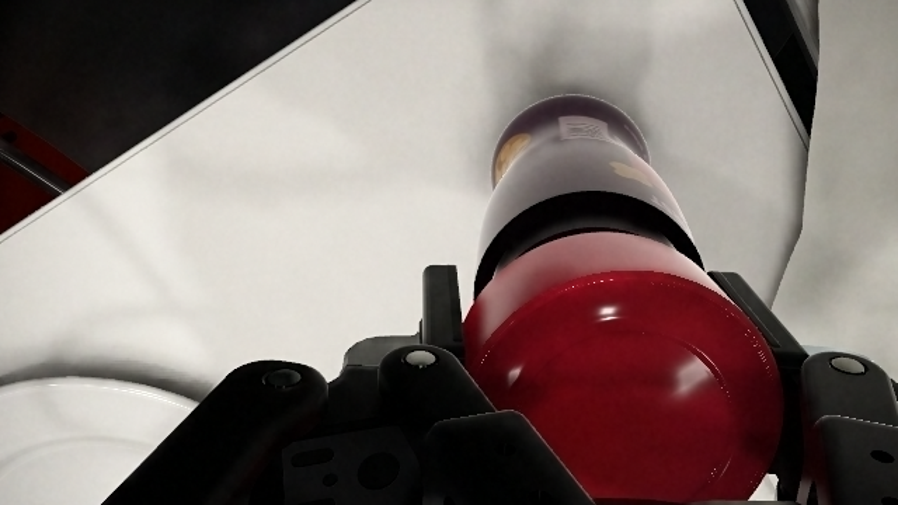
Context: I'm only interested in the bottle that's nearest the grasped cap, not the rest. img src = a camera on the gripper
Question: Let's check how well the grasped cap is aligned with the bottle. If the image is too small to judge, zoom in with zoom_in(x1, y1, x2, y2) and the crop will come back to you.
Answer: zoom_in(400, 75, 830, 505)
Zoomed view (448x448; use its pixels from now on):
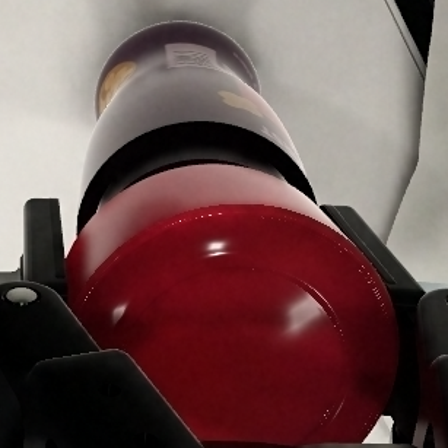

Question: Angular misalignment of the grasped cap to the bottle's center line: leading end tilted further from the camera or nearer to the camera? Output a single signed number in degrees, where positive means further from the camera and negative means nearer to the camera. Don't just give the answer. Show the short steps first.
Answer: Leading end at [203, 305]
20 mm back along its center line: [228, 363]
If it were straight, that would be at [213, 373]
The difference has a component of 7.4 px nearer to the camera
At about 5.78 px/mm, that's 7.4 / 5.78 = 1.3 mm
Its rear end leans asin(1.3 / 20) = 4° that way, so its leading end points further from the camera
Answer: 4

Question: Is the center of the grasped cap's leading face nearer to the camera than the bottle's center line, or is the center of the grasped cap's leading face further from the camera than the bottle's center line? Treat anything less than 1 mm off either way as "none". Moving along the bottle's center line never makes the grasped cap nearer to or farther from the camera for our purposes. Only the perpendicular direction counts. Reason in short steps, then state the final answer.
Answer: Leading end at [203, 305], bottle at [200, 261]
Gap along the axis ≈ 22.7 mm
Pushed straight on, it lands at [195, 246]
Its miss has a component of 15.6 px nearer to the camera
Scale that way ≈ 4.68 px/mm
Offset = 15.6 / 4.68 = 3.3 mm
Answer: Nearer

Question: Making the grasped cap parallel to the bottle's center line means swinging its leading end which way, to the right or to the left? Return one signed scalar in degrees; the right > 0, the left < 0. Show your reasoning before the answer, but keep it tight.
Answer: Leading end at [203, 305]
20 mm back along its center line: [228, 363]
If it were straight, that would be at [213, 373]
The difference has a component of 16.6 px to the right
At about 6.88 px/mm, that's 16.6 / 6.88 = 2.4 mm
Its rear end leans asin(2.4 / 20) = 7° that way, so its leading end points to the left
Answer: 7

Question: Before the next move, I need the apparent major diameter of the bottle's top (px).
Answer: 222 px

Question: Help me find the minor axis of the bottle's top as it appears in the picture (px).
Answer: 195 px

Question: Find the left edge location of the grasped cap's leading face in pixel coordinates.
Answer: [57, 331]

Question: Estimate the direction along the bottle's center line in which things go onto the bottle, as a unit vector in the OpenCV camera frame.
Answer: [0.08, -0.38, 0.92]

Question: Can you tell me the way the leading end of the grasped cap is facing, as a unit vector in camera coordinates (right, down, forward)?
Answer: [-0.02, -0.30, 0.95]

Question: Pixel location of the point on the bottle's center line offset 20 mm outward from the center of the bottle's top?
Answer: [208, 314]

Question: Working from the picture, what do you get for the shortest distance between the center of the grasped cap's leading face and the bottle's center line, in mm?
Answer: 3.4 mm
